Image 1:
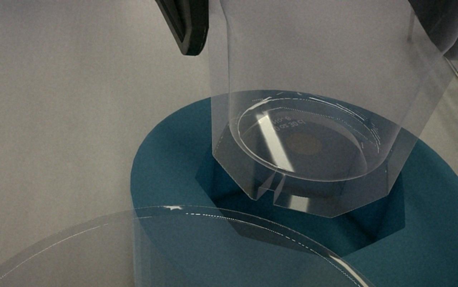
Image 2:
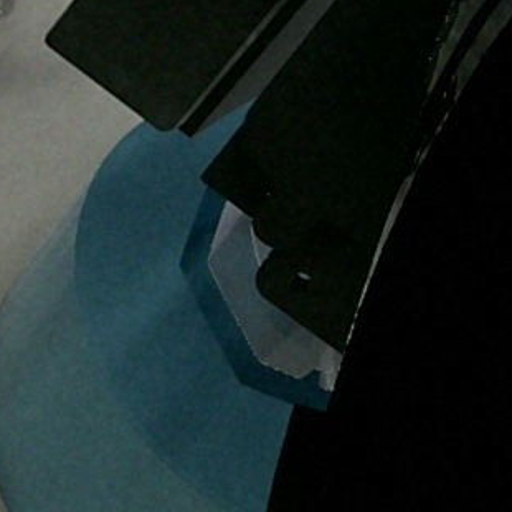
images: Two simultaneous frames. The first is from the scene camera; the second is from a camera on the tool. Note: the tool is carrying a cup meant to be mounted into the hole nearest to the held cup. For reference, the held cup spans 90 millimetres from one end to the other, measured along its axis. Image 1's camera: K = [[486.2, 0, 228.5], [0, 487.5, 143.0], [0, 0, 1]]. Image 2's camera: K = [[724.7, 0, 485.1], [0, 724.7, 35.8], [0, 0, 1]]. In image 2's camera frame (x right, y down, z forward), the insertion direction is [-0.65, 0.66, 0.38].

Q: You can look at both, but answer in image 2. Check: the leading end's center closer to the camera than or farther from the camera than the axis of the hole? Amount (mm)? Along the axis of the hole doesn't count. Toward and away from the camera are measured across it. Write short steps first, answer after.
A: Image 2: leading end at (327, 271), hole at (321, 274)
Image 1: leading end at (302, 154), hole at (302, 174)
Let g be the gap along the axis, d the offset away from image 2's camera, and s the offset downward in image 2
s ≈ 0.5 mm
In image 2 it looks 1.7 mm out along the axis: 0.73 g + 0.69 d = 1.7
In image 1 it looks 7.1 mm out along the axis: 0.78 g - 0.6 d - 0.18 s = 7.1
Solving: g = 6.1 mm, d = -4.0 mm
So: Closer, 4.0 mm

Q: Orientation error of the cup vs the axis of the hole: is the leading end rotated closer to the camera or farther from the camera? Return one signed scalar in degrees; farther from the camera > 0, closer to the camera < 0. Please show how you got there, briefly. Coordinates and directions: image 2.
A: If it were straight, the cup would be seen about 47° from end-on
It's seen about 46° from end-on
Its tail end leans 47 - 46 = 1° closer to the camera, so its leading end points farther from the camera
So: 1

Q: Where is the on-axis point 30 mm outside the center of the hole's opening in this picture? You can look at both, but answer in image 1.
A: (318, 105)

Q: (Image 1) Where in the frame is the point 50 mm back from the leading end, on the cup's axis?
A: (331, 23)

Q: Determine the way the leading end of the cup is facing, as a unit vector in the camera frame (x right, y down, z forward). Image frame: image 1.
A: [-0.10, 0.81, 0.58]

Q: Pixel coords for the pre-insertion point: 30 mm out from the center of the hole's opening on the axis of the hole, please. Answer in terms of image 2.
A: (389, 210)

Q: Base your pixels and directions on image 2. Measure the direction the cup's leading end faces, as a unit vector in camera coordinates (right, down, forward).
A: [-0.64, 0.66, 0.39]

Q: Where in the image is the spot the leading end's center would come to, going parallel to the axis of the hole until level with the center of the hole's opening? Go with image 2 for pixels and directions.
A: (314, 283)

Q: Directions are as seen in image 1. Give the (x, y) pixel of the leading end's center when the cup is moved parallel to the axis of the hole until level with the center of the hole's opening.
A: (299, 167)
